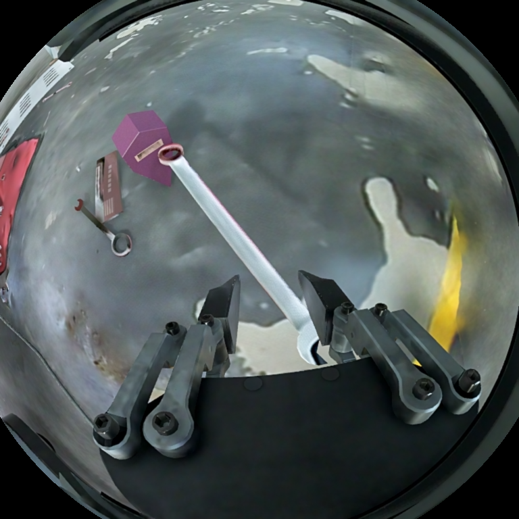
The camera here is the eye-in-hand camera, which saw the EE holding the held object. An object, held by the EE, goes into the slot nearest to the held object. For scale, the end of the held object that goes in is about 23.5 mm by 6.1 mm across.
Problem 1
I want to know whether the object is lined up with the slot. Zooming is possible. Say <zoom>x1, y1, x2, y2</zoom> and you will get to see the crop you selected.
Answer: <zoom>110, 100, 230, 220</zoom>
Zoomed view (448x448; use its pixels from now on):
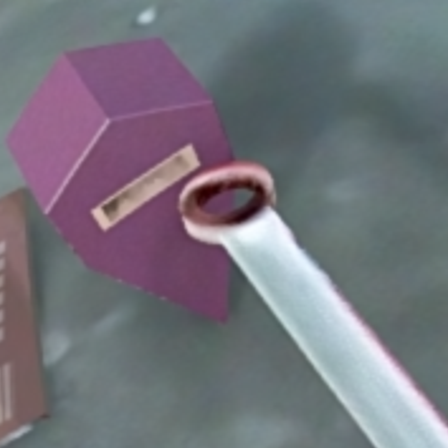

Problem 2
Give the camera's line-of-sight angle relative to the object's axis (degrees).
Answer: 41°

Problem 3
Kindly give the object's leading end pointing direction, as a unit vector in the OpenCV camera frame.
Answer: [-0.62, -0.77, 0.17]

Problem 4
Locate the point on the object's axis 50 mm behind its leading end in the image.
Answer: (299, 291)

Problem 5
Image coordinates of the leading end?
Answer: (209, 178)

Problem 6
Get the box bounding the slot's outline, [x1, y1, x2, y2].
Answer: [100, 151, 191, 223]

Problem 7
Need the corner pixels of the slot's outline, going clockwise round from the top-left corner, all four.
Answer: (100, 207), (183, 151), (191, 168), (111, 223)

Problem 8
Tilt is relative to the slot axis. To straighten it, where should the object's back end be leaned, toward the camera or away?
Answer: It should be leaned away from the camera.

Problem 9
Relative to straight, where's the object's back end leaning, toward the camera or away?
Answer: It's leaning toward the camera.

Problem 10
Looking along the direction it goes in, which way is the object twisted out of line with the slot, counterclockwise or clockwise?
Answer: It's twisted 7° clockwise out of line.

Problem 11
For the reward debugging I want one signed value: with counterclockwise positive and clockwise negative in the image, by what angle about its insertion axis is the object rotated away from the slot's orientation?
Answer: -7°

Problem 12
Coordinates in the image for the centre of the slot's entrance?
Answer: (146, 187)

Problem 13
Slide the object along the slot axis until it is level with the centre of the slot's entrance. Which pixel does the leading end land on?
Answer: (189, 152)

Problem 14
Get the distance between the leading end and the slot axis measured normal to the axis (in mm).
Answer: 14.2 mm
